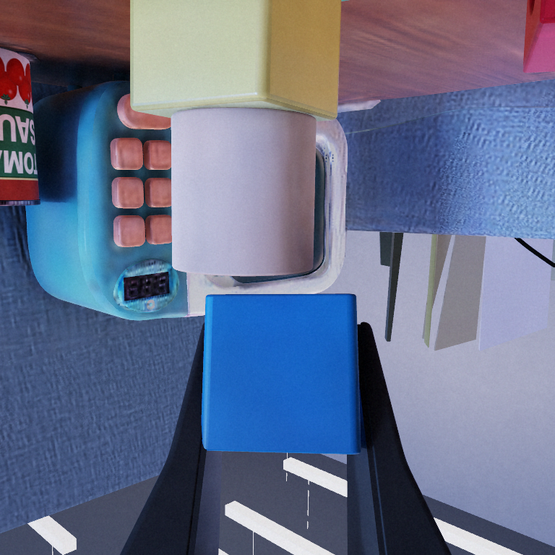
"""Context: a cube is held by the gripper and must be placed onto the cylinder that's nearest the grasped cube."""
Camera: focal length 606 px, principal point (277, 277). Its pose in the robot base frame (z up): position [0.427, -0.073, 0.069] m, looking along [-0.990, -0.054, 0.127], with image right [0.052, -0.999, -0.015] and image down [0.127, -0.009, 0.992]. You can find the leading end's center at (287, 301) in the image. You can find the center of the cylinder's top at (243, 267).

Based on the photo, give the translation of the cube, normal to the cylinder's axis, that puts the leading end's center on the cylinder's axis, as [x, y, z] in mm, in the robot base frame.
[2.5, 9.3, 0.0]
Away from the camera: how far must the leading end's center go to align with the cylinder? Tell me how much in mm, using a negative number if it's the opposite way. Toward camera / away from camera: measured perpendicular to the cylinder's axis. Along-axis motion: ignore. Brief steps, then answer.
Leading end at (287, 301), cylinder at (243, 267)
Gap along the axis ≈ 7.3 mm
Pushed straight on, it lands at (287, 266)
Its miss has a component of 1.5 px away from the camera
Scale that way ≈ 0.53 px/mm
Offset = 1.5 / 0.53 = 2.8 mm
Answer: -2.8
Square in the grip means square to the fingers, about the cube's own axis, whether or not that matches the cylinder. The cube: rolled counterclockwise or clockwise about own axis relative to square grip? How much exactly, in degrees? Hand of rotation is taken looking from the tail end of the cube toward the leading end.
Counterclockwise, 7 deg
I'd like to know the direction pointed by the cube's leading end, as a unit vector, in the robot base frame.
[-0.26, -0.01, -0.96]
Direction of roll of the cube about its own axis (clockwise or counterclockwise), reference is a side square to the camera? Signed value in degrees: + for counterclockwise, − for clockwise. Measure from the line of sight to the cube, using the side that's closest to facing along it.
6
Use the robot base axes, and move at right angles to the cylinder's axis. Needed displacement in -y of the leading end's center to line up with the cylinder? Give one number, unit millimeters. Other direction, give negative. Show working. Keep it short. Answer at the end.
Move right ≈ -9.2 mm, along [0.03, -1.00, 0.00]
Move away from the camera ≈ -2.8 mm, along [-1.00, -0.03, 0.00]
y: -9.2 × -1.0 + -2.8 × -0.03 = 9.3 mm
Answer: -9.3
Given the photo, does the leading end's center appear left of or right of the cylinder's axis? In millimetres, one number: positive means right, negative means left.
9.2
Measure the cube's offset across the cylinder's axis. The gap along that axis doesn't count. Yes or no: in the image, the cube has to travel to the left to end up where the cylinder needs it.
Yes
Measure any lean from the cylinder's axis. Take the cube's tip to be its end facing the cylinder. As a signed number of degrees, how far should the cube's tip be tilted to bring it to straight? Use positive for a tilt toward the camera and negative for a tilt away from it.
+15°
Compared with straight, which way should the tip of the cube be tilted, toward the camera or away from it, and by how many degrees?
Toward the camera, 15°
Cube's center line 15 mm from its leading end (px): (286, 373)
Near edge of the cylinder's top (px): (240, 276)
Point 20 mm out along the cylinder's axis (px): (242, 363)
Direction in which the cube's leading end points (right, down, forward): [0.01, -0.99, 0.14]
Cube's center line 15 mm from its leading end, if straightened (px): (285, 370)
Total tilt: 15 deg
